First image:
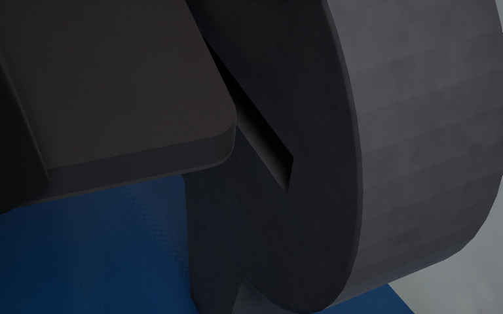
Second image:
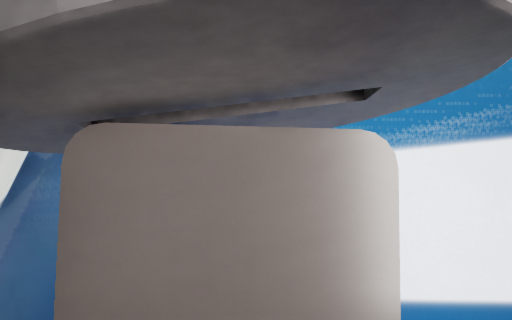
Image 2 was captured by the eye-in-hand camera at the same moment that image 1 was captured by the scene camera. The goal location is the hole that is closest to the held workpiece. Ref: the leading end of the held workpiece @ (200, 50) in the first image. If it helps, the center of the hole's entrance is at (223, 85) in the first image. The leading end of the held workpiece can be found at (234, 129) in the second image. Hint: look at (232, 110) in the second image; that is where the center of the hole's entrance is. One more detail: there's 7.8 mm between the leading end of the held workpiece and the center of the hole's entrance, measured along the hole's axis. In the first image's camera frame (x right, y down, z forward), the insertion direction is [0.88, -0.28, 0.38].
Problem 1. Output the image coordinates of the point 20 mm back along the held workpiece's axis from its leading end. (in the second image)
(233, 213)
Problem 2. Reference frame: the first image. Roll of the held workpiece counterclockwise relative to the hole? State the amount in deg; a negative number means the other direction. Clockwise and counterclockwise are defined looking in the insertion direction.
-1
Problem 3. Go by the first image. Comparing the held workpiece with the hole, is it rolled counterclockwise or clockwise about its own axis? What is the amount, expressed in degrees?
Clockwise, 1°
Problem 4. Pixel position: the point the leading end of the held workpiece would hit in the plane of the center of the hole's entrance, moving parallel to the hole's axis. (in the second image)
(230, 97)
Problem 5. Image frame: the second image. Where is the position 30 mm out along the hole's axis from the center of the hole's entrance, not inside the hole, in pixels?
(247, 220)
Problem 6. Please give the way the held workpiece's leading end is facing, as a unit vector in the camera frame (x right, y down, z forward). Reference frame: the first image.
[0.94, -0.19, 0.28]
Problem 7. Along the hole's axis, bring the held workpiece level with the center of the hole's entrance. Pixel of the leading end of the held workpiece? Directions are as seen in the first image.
(225, 44)
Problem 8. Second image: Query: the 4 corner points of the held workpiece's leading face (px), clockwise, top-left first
(83, 121), (379, 129), (364, 136), (97, 129)
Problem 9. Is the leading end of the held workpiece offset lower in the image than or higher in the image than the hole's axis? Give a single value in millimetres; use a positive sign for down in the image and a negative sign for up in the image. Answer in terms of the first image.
-11
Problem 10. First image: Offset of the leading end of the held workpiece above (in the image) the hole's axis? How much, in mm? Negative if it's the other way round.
11
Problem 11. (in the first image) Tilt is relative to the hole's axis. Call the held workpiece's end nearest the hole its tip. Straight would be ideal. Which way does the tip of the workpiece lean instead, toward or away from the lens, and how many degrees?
Toward the lens, 7°
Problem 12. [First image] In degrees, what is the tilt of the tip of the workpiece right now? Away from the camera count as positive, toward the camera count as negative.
-7°
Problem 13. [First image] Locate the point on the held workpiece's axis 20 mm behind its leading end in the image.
(130, 62)
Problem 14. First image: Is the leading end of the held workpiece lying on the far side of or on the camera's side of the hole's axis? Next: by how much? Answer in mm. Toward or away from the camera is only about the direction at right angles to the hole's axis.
Camera's side, 10 mm
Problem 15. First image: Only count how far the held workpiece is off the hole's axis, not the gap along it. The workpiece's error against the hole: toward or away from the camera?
Toward
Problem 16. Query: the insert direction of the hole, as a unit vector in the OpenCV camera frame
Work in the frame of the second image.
[-0.13, -0.99, 0.09]
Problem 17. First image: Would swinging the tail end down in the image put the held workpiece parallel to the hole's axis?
Yes
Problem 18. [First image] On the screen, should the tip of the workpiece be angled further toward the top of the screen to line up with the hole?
Yes
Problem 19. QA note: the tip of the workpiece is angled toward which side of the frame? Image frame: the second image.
Right
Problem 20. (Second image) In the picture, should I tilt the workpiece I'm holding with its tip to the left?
Yes
